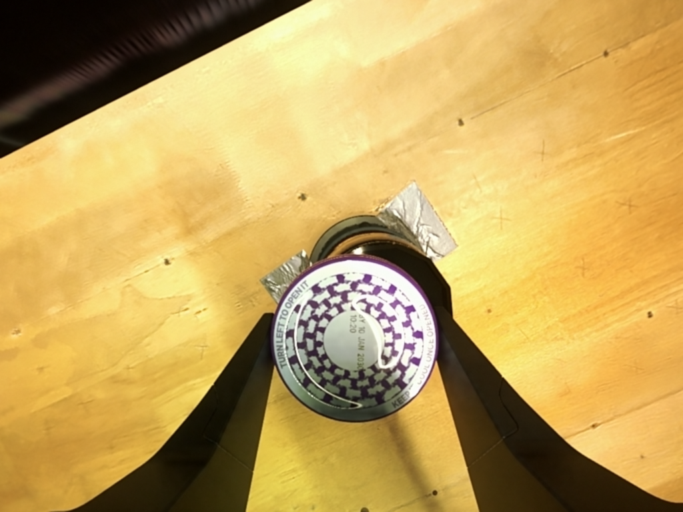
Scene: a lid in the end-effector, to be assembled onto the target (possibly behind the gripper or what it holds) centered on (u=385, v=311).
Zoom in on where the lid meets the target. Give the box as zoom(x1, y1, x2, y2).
zoom(160, 132, 540, 512)
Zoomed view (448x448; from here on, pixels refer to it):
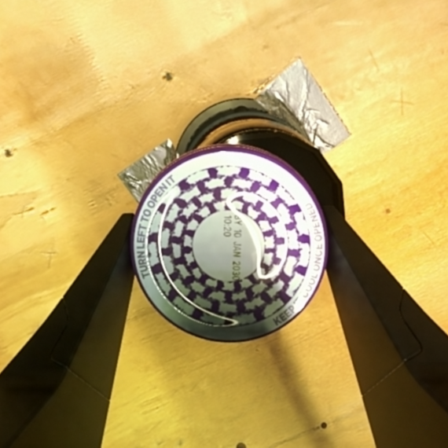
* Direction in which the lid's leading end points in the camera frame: [0.03, -0.03, 1.00]
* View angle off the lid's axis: 18°
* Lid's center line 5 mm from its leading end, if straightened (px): [228, 244]
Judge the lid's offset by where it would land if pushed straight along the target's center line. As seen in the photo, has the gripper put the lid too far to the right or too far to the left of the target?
It has put it too far to the left.
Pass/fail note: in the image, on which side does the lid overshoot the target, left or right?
Left
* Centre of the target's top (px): [265, 211]
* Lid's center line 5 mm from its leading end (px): [228, 244]
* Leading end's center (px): [228, 239]
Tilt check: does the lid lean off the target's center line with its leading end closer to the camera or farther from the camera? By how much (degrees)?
Farther, 1°
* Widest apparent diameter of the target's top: 163 px
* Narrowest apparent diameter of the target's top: 156 px
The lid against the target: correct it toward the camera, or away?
toward the camera
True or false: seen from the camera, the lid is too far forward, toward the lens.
False
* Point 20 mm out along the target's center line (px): [274, 227]
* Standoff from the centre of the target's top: 8 mm
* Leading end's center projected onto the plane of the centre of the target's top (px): [227, 232]
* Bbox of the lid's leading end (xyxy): [132, 143, 325, 333]
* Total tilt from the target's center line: 1°
